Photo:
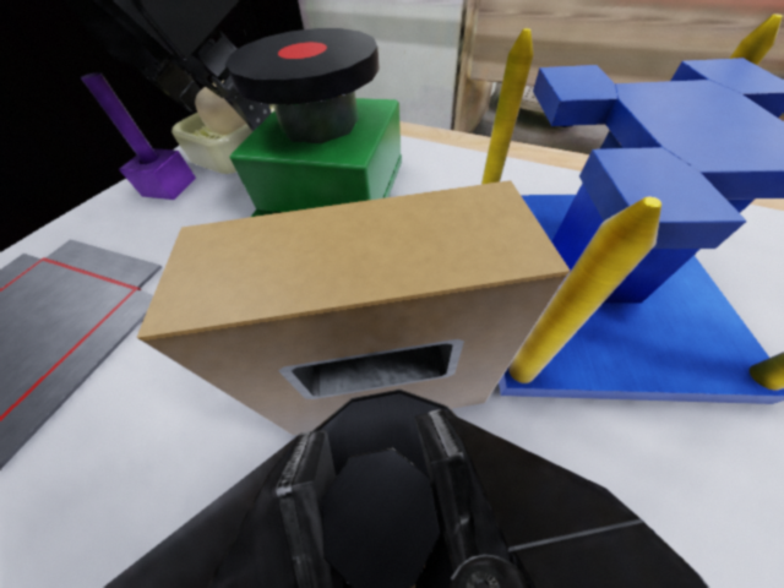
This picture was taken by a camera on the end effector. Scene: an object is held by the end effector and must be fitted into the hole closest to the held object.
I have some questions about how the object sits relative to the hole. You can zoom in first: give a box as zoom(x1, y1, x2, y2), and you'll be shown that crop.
zoom(160, 208, 540, 588)
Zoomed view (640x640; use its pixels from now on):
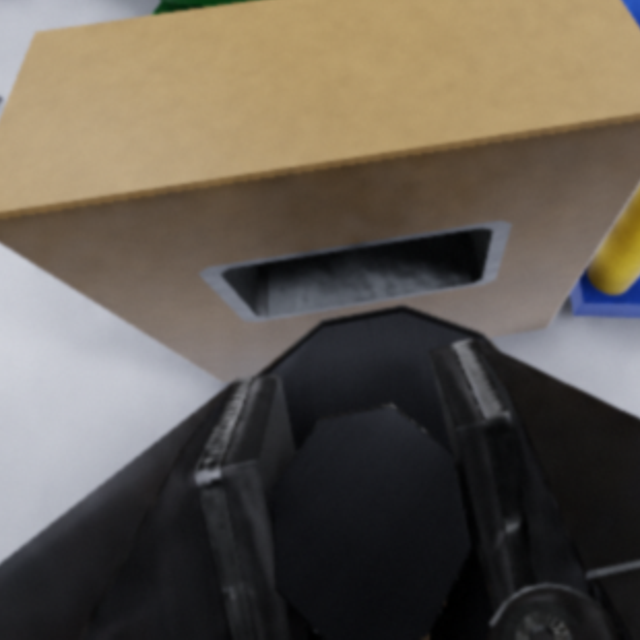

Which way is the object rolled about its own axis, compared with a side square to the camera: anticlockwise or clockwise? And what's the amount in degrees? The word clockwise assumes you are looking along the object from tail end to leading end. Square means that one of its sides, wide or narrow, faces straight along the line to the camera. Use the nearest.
anticlockwise, 4 degrees

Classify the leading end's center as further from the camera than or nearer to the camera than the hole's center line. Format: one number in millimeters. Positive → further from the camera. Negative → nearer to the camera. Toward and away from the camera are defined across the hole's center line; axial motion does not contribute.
0.3

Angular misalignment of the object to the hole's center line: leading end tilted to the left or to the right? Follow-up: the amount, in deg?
left, 1 degree

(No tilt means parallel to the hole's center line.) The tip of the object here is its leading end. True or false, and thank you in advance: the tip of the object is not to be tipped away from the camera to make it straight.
False

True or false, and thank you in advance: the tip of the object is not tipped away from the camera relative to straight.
True

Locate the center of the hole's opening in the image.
[364, 277]

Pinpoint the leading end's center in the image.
[369, 327]

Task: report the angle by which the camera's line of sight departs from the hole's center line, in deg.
68 degrees

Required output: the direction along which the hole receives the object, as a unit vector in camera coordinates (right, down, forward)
[-0.14, -0.80, 0.59]

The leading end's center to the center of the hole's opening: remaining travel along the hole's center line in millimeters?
11.0 mm

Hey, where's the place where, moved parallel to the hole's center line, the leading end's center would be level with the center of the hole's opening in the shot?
[363, 277]
